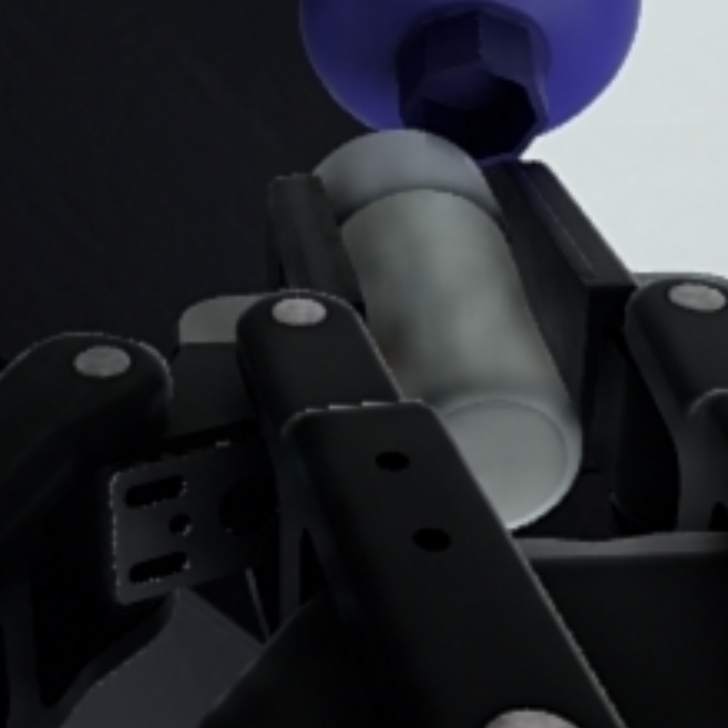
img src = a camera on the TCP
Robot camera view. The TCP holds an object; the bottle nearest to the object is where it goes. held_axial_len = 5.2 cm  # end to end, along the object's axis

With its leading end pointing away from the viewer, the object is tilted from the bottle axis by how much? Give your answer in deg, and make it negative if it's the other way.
17
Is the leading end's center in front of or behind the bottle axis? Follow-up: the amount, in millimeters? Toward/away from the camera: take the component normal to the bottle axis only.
behind, 3.0 mm
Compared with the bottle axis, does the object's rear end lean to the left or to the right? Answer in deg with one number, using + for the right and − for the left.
11
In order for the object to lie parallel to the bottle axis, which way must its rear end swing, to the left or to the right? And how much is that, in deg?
left, 11 degrees
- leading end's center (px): (391, 215)
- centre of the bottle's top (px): (473, 116)
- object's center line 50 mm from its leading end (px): (485, 456)
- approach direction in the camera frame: [0.13, -0.67, 0.73]
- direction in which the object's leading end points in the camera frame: [-0.02, -0.41, 0.91]
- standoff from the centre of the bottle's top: 15.4 mm
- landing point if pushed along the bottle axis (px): (391, 135)
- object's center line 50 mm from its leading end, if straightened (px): (392, 562)
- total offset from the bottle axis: 11.4 mm
